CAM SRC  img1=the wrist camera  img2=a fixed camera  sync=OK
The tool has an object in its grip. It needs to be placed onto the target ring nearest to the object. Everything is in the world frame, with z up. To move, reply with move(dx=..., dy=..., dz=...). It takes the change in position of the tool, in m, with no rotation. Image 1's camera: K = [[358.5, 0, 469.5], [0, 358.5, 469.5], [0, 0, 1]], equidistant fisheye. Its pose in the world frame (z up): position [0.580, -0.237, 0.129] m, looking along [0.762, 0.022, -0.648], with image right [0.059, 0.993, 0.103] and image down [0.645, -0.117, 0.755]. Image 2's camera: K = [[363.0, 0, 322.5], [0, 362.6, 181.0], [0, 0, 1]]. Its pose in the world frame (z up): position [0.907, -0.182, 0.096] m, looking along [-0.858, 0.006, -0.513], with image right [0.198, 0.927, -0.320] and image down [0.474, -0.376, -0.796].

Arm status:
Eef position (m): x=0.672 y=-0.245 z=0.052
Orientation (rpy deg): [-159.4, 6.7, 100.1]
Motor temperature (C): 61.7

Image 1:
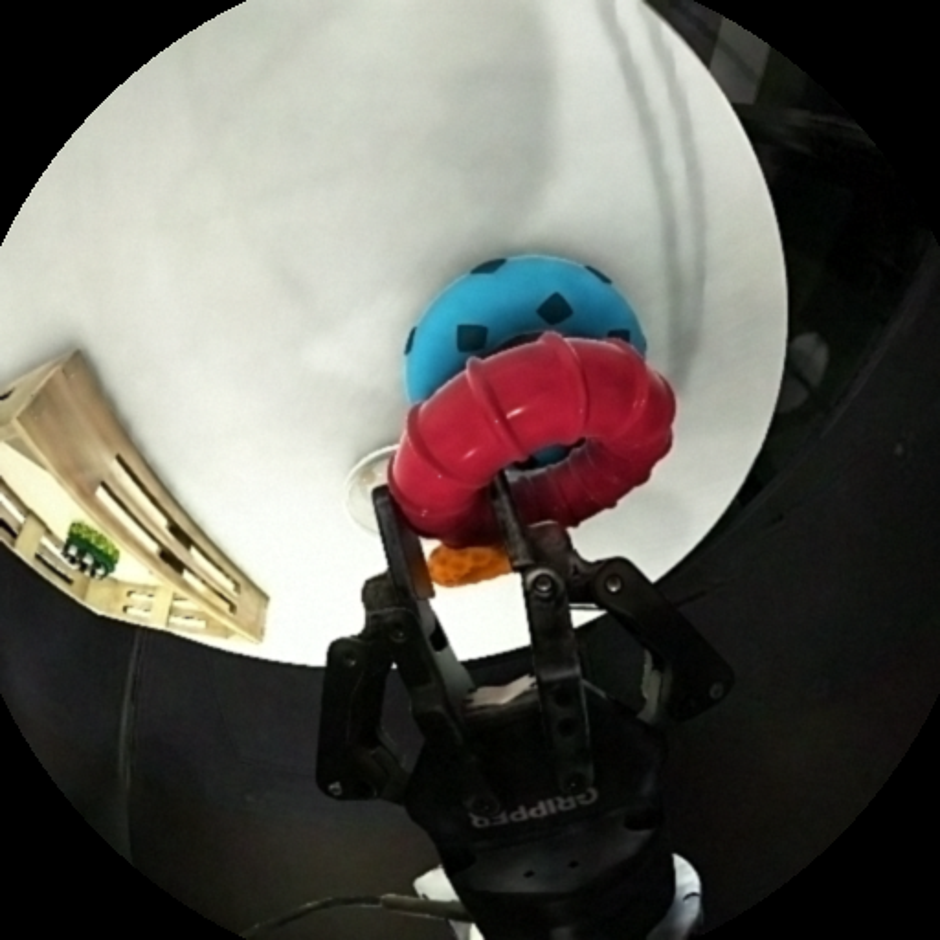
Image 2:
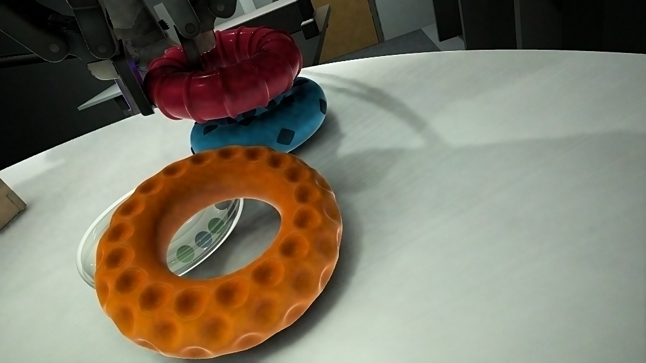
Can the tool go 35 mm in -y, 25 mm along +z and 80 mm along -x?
move(dx=-0.080, dy=-0.035, dz=0.025)
